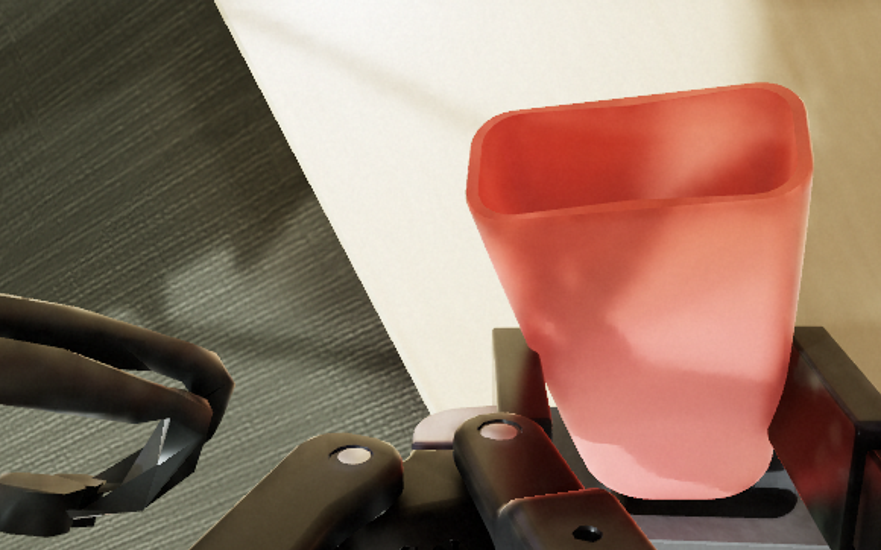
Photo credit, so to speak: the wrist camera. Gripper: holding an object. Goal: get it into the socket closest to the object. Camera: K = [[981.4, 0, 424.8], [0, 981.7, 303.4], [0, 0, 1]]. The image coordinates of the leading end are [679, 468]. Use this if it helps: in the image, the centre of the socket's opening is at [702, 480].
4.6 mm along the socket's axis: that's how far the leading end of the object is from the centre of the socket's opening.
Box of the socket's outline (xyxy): [611, 446, 797, 518]
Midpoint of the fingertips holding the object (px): [651, 378]
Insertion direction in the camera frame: [0.25, 0.78, 0.57]
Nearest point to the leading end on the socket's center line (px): [700, 465]
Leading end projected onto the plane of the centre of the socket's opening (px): [681, 483]
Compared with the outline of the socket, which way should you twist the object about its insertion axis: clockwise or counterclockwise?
Twist it clockwise.
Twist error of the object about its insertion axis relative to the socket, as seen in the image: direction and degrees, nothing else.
counterclockwise 3°
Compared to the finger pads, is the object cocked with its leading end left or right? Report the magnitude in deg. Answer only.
Right, 13°
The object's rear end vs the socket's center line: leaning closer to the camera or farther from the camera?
Closer
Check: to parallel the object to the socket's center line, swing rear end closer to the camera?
No
